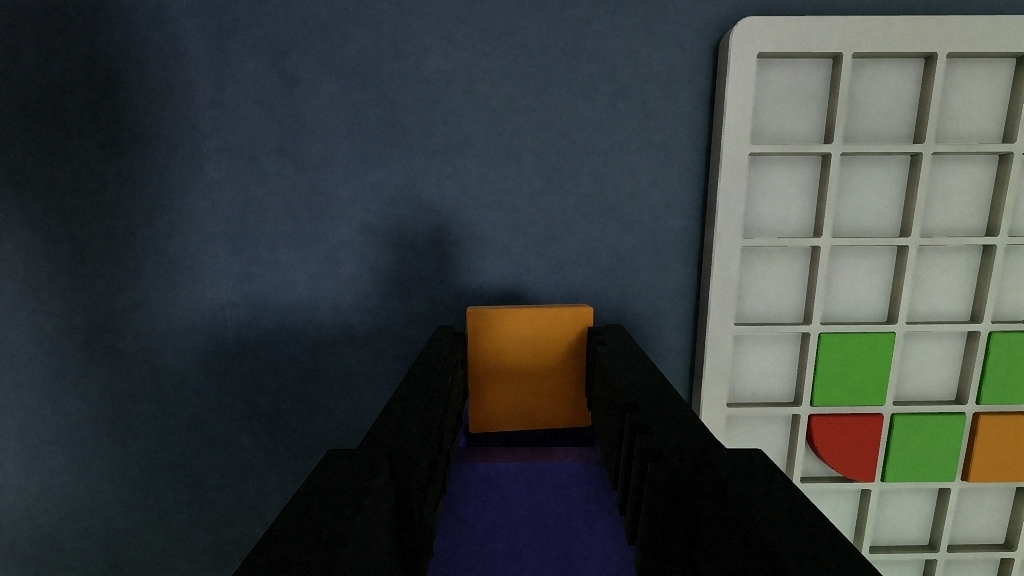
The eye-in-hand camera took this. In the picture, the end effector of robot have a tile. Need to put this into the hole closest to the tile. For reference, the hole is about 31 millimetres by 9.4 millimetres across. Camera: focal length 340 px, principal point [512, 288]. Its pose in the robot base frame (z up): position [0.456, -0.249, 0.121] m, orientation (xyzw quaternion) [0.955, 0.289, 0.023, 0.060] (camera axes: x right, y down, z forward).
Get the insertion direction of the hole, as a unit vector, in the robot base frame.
[0.56, -0.83, 0.00]
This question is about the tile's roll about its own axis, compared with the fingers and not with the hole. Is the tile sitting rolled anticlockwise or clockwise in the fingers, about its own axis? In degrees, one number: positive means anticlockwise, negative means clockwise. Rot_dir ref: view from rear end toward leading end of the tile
6
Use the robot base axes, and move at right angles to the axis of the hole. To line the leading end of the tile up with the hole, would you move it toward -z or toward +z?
-z
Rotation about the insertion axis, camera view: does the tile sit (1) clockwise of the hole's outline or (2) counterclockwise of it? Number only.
2
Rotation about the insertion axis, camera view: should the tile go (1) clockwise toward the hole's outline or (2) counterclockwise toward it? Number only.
1
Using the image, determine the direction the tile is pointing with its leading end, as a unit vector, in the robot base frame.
[0.56, -0.83, 0.01]
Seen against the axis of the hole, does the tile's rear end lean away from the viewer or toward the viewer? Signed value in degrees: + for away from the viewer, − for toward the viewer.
1
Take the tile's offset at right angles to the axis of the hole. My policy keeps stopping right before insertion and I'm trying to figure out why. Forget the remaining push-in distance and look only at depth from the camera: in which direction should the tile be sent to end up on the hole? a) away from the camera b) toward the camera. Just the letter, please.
a
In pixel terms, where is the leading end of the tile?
[529, 424]
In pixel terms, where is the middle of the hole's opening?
[530, 434]
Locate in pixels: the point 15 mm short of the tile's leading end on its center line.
[529, 358]
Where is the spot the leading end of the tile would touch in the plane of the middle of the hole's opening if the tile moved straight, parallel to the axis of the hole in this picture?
[529, 439]
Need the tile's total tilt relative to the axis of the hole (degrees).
1°
